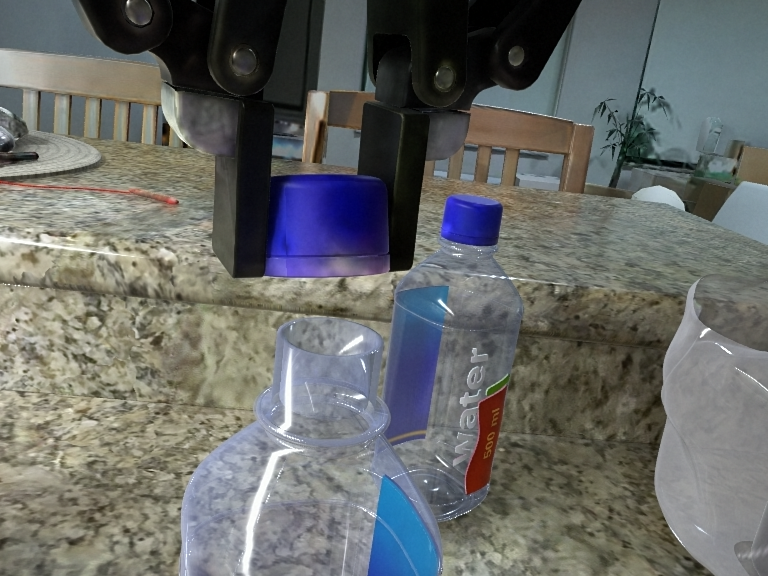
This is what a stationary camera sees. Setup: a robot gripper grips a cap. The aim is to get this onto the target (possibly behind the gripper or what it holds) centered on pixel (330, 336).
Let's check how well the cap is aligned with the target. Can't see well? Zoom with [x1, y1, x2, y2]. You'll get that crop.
[180, 130, 500, 450]
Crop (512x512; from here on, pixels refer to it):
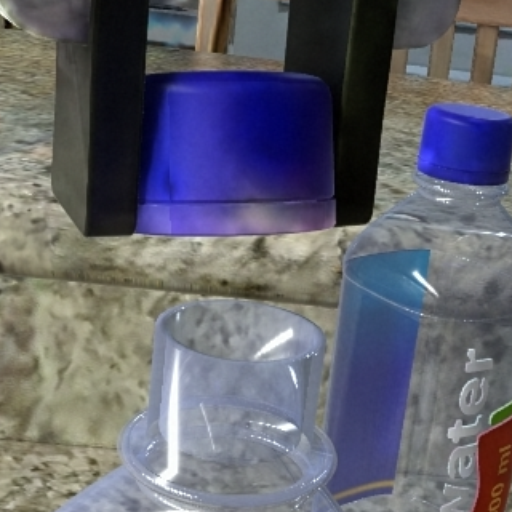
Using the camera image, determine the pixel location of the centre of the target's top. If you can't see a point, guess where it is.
[241, 330]
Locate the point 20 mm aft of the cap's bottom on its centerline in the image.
[225, 87]
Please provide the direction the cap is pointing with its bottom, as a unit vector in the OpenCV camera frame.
[0.01, 0.99, 0.10]
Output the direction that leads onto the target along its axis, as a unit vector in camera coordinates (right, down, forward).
[-0.12, 0.95, 0.30]
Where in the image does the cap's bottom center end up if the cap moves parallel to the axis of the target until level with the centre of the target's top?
[218, 324]
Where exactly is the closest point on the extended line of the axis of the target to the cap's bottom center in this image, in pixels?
[251, 232]
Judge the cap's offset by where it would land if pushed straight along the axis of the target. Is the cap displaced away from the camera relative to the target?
Yes
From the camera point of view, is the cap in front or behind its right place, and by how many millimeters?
Behind, 1 mm
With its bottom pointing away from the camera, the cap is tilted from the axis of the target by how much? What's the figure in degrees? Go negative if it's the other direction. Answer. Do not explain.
-12.2
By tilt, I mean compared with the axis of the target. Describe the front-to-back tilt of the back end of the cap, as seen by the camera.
Leaning away from the camera
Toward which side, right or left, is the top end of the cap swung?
left
